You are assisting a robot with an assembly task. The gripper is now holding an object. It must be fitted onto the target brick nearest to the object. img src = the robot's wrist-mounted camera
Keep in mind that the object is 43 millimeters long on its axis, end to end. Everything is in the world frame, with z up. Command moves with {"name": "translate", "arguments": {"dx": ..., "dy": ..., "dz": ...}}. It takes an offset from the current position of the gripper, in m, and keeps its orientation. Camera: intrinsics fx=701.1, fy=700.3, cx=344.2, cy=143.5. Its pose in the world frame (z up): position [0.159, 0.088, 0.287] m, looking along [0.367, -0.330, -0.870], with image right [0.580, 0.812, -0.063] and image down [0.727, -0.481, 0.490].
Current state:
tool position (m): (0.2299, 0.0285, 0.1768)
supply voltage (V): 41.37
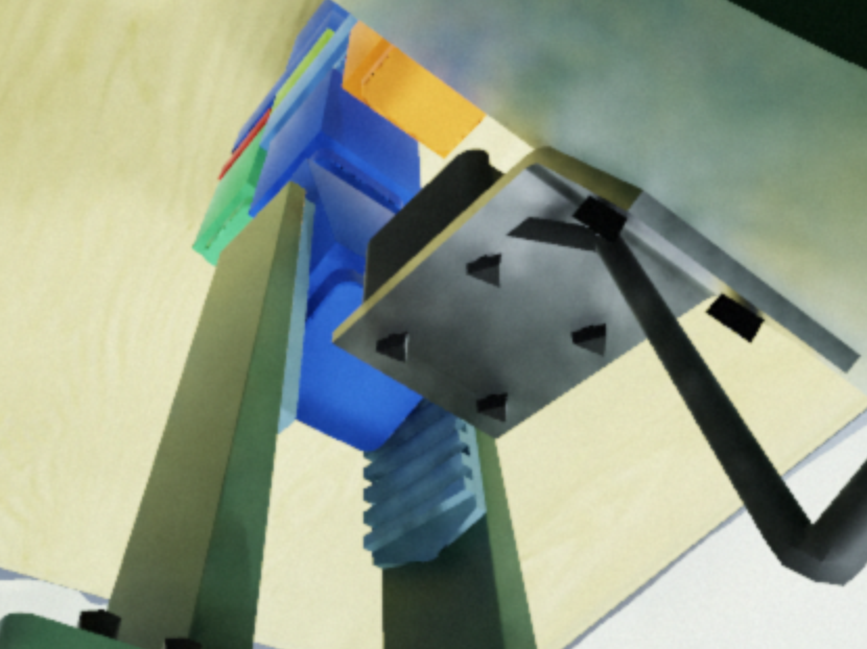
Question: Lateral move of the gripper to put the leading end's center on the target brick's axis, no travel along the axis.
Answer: {"name": "translate", "arguments": {"dx": 0.0039, "dy": -0.0016, "dz": 0.0000}}
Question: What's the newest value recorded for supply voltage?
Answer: 41.37 V
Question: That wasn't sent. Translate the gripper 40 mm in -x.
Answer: {"name": "translate", "arguments": {"dx": -0.0400, "dy": 0.0000, "dz": 0.0000}}
